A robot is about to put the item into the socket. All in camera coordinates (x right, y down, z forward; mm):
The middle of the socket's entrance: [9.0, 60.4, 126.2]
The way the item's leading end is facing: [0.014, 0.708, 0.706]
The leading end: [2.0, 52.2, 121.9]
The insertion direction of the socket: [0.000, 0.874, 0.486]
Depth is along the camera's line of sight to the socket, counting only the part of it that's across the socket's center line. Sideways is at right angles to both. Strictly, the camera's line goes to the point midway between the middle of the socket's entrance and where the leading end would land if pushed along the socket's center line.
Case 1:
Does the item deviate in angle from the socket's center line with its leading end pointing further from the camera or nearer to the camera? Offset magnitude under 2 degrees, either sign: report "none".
further
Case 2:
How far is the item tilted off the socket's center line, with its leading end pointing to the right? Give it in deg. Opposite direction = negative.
0
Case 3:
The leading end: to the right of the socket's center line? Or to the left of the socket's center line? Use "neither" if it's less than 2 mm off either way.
left
